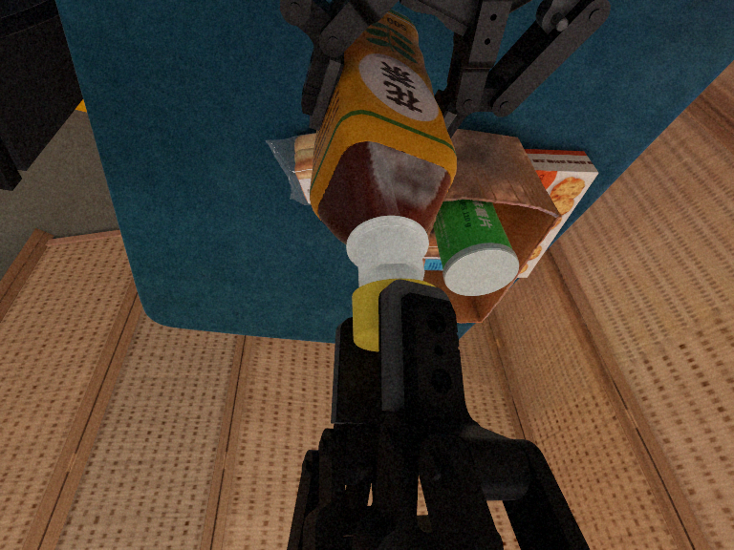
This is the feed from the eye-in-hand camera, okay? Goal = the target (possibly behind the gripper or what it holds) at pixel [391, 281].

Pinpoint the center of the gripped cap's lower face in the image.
[394, 295]

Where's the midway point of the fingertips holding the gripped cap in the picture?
[387, 326]

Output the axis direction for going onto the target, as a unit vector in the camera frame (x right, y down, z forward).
[-0.05, -0.79, 0.61]

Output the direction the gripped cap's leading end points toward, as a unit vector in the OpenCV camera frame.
[-0.03, -0.91, 0.42]

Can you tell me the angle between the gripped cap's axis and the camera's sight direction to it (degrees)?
69 degrees

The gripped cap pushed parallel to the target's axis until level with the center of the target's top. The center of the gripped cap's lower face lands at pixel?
[393, 281]

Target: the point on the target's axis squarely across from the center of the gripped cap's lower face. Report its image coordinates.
[392, 295]

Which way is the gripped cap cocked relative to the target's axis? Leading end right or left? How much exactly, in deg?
right, 3 degrees

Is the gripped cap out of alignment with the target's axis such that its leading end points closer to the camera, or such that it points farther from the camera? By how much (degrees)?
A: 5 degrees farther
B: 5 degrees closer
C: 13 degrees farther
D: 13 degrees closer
D

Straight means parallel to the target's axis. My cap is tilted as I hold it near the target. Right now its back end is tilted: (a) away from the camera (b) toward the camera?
a
